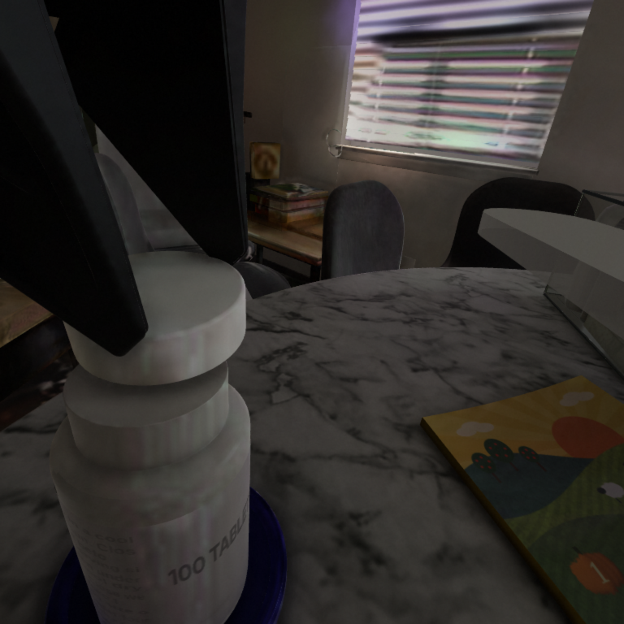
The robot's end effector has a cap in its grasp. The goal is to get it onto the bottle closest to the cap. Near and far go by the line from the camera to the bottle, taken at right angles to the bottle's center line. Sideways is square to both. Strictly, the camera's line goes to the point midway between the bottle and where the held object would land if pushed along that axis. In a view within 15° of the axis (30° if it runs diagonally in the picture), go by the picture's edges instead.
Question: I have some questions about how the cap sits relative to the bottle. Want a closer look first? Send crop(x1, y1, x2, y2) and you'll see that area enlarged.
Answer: crop(30, 200, 350, 520)
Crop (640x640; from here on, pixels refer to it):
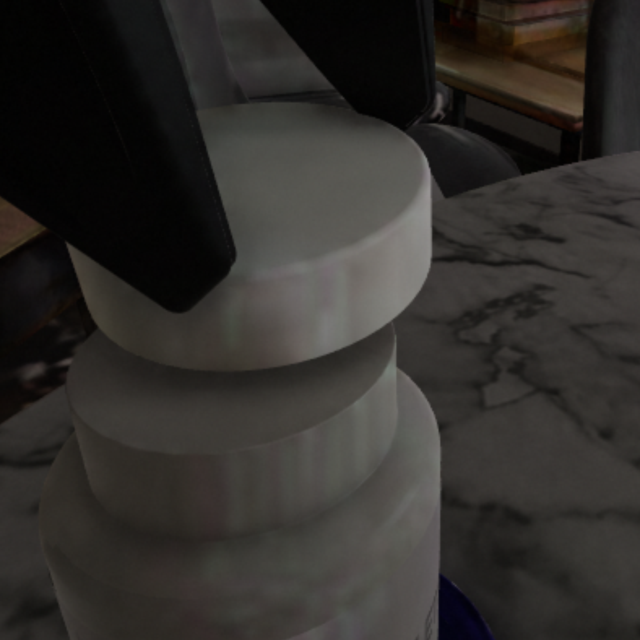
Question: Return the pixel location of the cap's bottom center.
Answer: (270, 259)
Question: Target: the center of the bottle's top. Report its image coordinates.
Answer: (241, 345)
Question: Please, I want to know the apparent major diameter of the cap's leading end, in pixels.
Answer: 347 px
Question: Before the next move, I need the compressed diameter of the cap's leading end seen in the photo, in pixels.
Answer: 189 px
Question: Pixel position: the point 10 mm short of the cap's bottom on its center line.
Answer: (259, 202)
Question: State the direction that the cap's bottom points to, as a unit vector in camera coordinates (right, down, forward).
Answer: [-0.07, 0.82, 0.56]
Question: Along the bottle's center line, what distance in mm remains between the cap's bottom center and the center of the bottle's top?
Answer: 5.4 mm
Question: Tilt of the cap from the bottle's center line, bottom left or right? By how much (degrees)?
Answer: Right, 3 deg
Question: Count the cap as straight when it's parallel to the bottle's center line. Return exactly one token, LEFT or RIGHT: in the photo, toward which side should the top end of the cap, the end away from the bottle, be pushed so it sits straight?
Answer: RIGHT
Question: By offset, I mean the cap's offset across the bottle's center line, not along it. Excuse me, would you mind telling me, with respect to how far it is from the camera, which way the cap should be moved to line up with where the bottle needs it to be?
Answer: Nearer the camera
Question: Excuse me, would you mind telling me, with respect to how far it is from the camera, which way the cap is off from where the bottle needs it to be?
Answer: Too far from the camera
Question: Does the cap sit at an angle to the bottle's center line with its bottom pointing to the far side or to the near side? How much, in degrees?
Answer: Far side, 6 deg
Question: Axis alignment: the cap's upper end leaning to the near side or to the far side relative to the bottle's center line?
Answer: Near side
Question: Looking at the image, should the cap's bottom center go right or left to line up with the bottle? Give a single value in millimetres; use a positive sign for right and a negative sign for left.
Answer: -5.1
